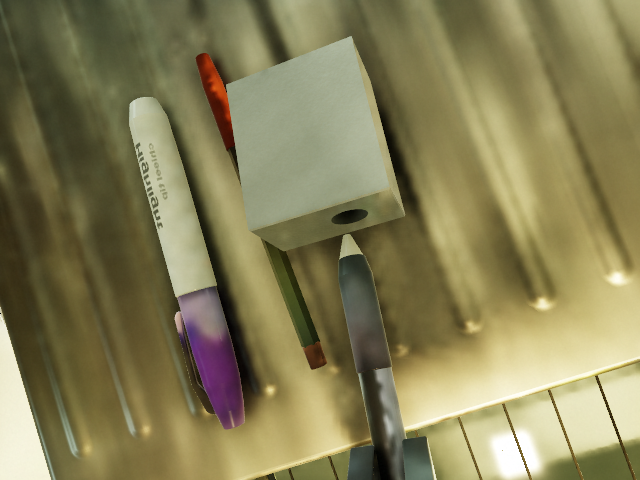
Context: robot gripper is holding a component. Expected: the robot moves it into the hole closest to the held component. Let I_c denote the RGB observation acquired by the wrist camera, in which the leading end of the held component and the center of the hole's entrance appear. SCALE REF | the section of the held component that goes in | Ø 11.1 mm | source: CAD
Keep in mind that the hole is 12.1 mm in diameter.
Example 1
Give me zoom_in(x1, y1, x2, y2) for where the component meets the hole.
zoom_in(250, 130, 460, 340)
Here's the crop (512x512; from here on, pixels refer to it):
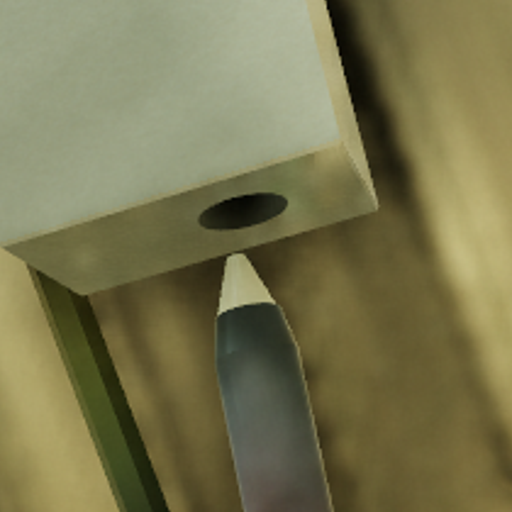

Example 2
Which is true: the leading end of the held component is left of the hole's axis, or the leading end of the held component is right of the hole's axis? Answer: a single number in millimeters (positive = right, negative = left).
-2.2

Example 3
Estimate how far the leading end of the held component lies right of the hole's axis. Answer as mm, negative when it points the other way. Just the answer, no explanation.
-2.2

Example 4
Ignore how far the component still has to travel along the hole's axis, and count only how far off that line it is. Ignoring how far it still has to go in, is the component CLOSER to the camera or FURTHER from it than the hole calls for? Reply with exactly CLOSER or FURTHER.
FURTHER

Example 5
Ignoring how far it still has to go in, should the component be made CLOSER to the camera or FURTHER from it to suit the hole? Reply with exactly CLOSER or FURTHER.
CLOSER

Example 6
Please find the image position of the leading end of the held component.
(235, 256)

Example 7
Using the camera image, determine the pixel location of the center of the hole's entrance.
(242, 212)

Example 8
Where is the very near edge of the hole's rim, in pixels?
(239, 196)

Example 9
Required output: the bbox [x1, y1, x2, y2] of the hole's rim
[198, 193, 288, 230]

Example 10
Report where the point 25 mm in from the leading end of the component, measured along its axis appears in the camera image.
(273, 437)

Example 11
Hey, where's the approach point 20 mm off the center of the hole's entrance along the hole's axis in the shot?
(275, 357)

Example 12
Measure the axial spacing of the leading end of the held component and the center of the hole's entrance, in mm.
3.9 mm

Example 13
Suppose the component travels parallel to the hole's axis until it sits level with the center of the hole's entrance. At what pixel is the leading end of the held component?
(229, 229)

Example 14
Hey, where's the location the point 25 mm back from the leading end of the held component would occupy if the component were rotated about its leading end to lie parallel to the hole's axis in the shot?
(274, 436)
